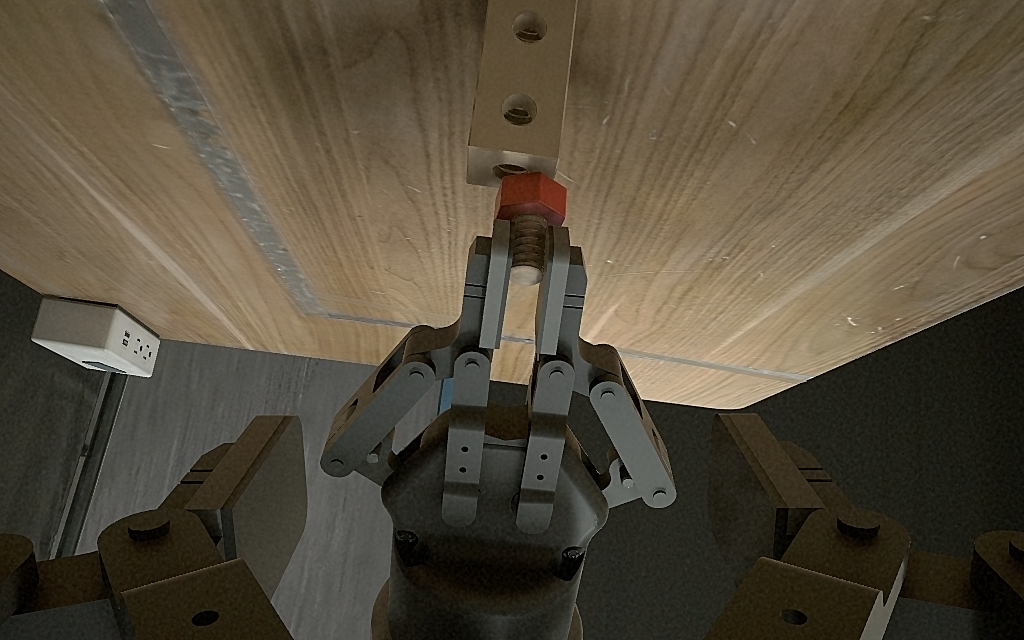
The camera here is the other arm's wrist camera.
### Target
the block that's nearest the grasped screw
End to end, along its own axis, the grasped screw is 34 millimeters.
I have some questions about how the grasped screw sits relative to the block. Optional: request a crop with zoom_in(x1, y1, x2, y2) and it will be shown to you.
zoom_in(400, 140, 630, 370)
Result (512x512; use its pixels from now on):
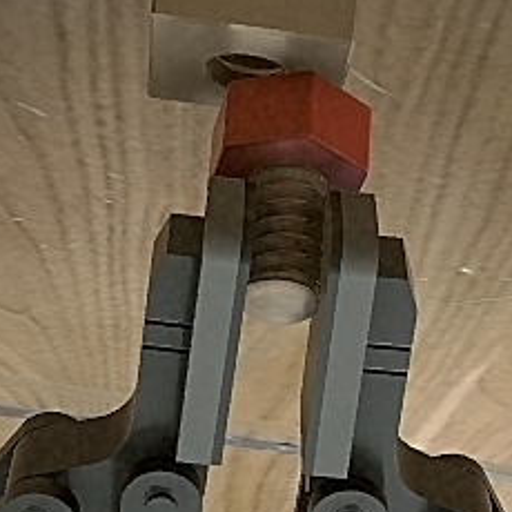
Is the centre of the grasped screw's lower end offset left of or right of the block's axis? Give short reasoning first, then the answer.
Leading end at (291, 117), block at (246, 73)
Gap along the axis ≈ 4.2 mm
Pushed straight on, it lands at (294, 92)
Its miss has a component of 50.2 px right
Scale that way ≈ 6.59 px/mm
Offset = 50.2 / 6.59 = 7.6 mm
=> Right
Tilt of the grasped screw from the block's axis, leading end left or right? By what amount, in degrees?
2° left
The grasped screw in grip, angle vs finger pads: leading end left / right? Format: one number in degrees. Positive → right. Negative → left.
0
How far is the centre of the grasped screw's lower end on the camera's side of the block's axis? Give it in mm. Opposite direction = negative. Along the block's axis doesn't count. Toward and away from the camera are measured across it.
-4.9
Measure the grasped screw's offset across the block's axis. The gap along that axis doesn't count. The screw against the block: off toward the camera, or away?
away
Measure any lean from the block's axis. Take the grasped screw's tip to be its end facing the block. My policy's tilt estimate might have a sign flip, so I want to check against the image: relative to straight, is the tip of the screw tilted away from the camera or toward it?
The tip is tilted away from the camera.
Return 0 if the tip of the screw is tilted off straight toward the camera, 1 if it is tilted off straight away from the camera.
1
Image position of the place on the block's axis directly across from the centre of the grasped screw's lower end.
(243, 99)
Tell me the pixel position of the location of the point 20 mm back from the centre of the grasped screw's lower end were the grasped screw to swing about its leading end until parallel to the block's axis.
(277, 241)
